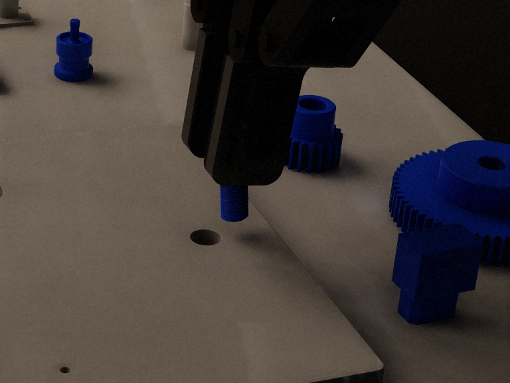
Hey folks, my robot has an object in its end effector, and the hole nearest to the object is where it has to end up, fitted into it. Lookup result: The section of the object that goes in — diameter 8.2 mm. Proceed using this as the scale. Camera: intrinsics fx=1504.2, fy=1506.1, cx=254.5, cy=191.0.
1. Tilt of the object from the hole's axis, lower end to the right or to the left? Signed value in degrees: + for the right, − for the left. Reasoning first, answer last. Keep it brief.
Lower end at (234, 215)
10 mm back along its center line: (234, 185)
If it were straight, that would be at (237, 185)
The difference has a component of 3.3 px to the left
At about 3.42 px/mm, that's 3.3 / 3.42 = 1.0 mm
Its back end leans asin(1.0 / 10) = 6° that way, so its lower end points to the right
Final answer: 6

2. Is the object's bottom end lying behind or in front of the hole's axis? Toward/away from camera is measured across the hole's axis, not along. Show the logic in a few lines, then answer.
Lower end at (234, 215), hole at (205, 237)
Gap along the axis ≈ 6.1 mm
Pushed straight in, it lands at (233, 233)
Its miss has a component of 6.0 px away from the viewer
Scale that way ≈ 1.7 px/mm
Offset = 6.0 / 1.7 = 3.5 mm
Final answer: Behind

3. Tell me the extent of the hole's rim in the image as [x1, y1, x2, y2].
[190, 229, 220, 244]

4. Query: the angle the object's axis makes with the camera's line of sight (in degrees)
60°

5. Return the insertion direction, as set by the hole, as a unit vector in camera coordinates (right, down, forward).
[-0.08, 0.88, 0.48]
